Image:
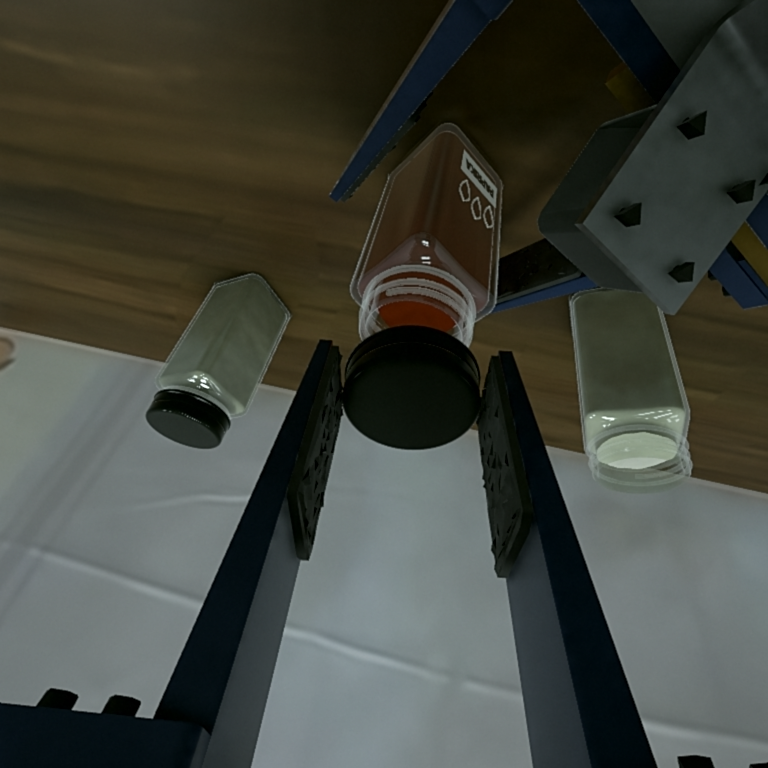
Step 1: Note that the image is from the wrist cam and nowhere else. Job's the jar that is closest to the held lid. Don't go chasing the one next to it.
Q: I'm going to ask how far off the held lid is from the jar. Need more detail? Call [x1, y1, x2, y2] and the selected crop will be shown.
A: [280, 240, 510, 470]
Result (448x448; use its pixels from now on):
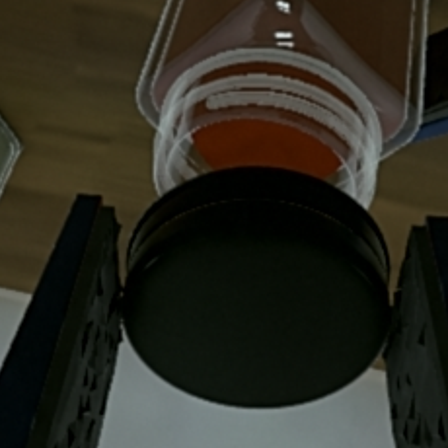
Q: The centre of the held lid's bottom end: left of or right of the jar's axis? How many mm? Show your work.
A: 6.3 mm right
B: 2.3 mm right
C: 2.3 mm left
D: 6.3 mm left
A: Leading end at [256, 271], jar at [257, 193]
Gap along the axis ≈ 14.3 mm
Pushed straight on, it lands at [269, 204]
Its miss has a component of 13.6 px right
Scale that way ≈ 5.99 px/mm
Offset = 13.6 / 5.99 = 2.3 mm
=> B
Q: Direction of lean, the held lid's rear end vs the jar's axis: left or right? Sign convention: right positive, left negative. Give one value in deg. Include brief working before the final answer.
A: Leading end at [256, 271]
10 mm back along its center line: [254, 316]
If it were straight, that would be at [246, 322]
The difference has a component of 6.2 px right
At about 6.66 px/mm, that's 6.2 / 6.66 = 0.9 mm
Its rear end leans asin(0.9 / 10) = 5° that way, so its leading end points left
=> 5
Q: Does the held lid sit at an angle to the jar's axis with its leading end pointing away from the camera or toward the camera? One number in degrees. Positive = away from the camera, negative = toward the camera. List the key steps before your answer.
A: Leading end at [256, 271]
10 mm back along its center line: [254, 316]
If it were straight, that would be at [246, 322]
The difference has a component of 6.7 px toward the camera
At about 3.7 px/mm, that's 6.7 / 3.7 = 1.8 mm
Its rear end leans asin(1.8 / 10) = 10° that way, so its leading end points away from the camera
=> 10
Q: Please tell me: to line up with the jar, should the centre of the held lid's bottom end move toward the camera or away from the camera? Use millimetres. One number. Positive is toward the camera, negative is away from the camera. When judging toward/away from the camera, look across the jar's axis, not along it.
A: 2.3
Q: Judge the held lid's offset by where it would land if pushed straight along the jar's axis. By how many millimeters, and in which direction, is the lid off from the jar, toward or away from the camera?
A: 2.3 mm away from the camera
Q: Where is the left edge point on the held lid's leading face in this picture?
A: [126, 253]
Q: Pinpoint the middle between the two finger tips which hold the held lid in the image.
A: [256, 281]
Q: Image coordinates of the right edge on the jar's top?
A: [365, 213]
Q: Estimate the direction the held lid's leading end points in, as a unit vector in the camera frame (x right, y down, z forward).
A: [0.08, -0.68, 0.72]
